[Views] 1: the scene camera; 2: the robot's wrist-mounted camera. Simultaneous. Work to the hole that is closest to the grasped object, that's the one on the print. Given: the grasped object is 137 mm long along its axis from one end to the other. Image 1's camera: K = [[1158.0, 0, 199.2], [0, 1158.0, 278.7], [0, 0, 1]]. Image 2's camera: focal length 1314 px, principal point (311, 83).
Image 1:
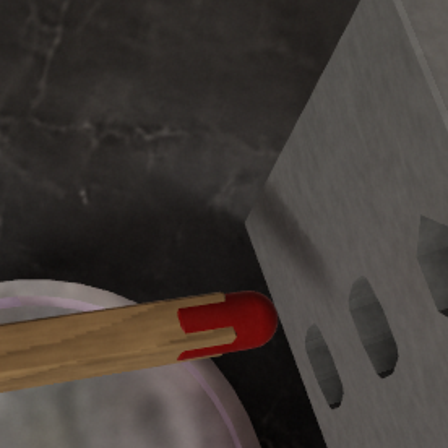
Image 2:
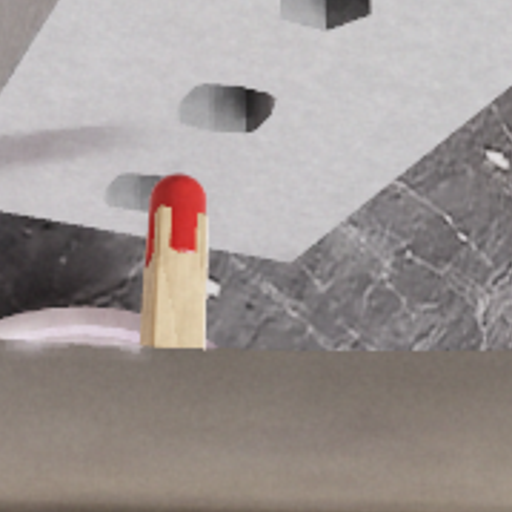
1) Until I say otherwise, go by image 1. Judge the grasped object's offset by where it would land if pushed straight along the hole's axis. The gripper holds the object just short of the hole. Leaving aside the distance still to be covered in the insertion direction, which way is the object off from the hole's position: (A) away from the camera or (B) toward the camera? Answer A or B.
A
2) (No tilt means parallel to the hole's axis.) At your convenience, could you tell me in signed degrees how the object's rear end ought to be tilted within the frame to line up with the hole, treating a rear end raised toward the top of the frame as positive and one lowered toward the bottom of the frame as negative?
-8°
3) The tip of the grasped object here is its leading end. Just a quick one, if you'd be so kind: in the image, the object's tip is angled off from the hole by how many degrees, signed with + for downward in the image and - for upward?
+8°
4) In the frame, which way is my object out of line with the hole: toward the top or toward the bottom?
top
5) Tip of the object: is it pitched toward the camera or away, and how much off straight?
Away, 12°
